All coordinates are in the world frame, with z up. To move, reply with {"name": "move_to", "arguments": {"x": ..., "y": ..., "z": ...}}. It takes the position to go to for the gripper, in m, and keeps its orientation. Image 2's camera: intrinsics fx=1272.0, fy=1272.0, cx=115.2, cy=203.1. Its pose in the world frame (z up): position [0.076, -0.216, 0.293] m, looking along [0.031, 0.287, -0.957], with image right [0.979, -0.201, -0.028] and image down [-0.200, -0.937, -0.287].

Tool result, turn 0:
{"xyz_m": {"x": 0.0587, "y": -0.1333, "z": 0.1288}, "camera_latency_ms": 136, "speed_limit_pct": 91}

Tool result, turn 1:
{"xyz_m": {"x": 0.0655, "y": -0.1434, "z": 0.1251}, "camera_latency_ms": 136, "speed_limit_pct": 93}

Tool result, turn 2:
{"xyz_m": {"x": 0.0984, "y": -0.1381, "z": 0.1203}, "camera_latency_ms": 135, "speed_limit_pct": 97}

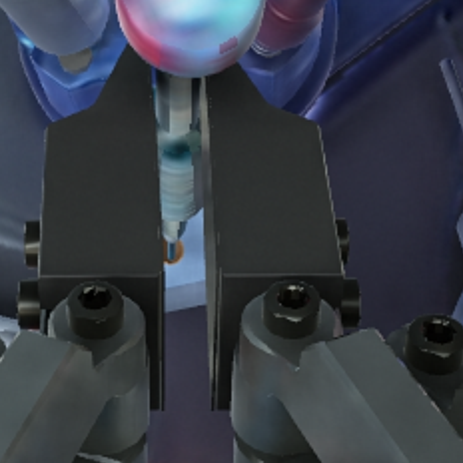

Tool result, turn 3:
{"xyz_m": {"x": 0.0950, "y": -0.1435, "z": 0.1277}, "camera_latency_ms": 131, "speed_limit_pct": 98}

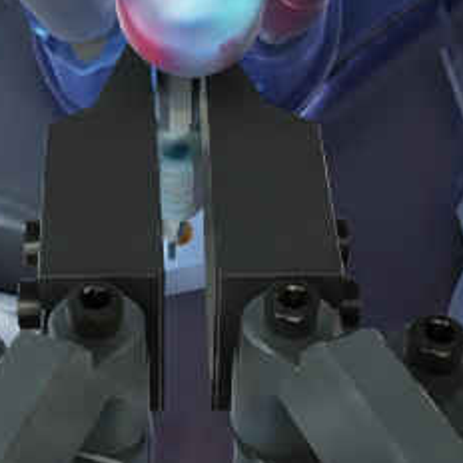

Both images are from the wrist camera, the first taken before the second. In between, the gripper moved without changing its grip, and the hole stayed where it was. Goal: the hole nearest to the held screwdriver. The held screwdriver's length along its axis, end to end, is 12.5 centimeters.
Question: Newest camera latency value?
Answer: 131 ms
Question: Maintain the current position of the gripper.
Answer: {"name": "move_to", "arguments": {"x": 0.0950, "y": -0.1435, "z": 0.1277}}
